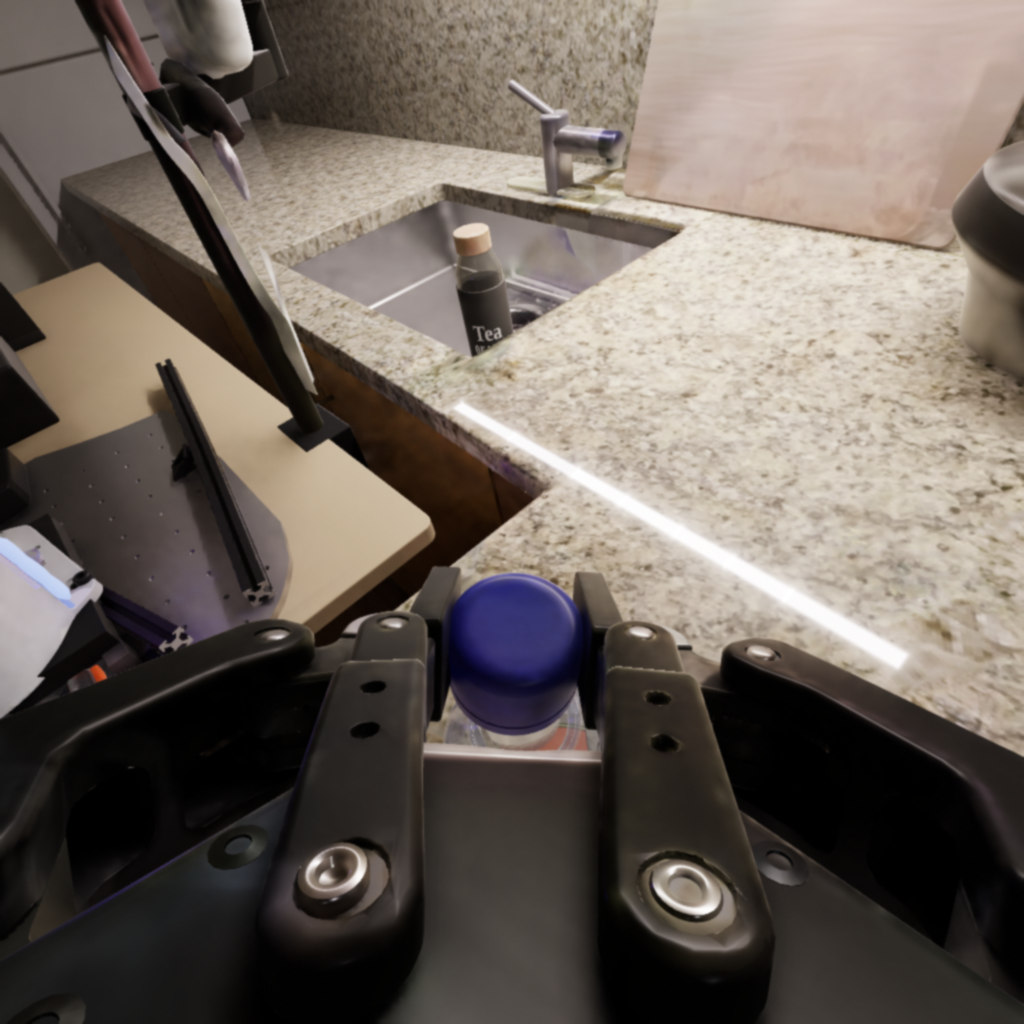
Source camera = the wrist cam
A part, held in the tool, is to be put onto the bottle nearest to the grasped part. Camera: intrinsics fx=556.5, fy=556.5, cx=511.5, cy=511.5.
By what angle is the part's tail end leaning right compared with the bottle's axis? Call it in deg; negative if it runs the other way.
9

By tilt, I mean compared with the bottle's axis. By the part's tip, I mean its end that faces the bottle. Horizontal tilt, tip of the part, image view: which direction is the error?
Left

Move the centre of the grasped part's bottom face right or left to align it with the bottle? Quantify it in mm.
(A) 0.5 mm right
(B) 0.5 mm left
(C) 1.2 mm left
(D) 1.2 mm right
C

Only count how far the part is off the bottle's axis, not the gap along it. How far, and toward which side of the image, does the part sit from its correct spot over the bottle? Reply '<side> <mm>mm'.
right 1.2mm

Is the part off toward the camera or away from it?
toward

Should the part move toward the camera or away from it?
away

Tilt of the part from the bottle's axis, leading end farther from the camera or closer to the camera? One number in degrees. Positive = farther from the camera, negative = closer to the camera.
3

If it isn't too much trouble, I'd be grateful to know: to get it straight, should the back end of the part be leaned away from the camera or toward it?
Away

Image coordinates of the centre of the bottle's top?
(514, 689)

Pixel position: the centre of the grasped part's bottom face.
(513, 671)

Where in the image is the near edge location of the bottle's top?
(528, 735)

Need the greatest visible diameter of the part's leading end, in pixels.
129

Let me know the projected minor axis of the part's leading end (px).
119

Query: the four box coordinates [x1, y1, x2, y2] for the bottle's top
[467, 647, 561, 737]

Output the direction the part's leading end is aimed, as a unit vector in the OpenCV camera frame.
[-0.02, 0.68, 0.73]

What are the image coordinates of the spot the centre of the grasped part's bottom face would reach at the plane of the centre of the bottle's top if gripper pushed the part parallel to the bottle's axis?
(521, 697)
